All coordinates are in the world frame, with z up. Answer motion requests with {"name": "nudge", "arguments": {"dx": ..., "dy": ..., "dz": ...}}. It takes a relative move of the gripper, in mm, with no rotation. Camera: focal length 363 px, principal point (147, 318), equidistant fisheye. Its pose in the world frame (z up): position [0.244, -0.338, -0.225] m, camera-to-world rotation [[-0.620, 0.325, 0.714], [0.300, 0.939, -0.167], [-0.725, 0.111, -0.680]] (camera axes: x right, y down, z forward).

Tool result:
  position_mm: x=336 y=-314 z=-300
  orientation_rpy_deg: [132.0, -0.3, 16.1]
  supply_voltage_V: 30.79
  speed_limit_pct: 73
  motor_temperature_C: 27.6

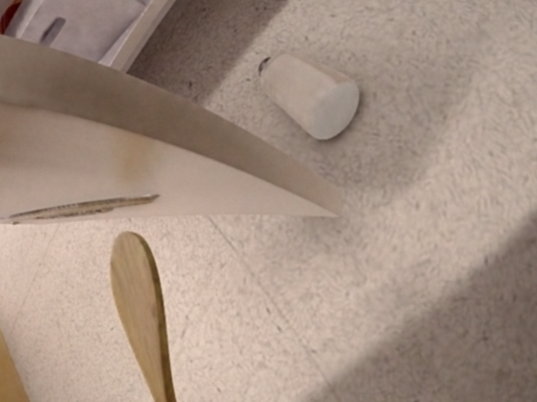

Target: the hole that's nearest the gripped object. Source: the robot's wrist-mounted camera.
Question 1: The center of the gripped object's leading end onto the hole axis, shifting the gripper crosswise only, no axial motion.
{"name": "nudge", "arguments": {"dx": -9, "dy": 0, "dz": 15}}
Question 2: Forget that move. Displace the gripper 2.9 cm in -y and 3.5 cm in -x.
{"name": "nudge", "arguments": {"dx": -35, "dy": -29, "dz": 0}}
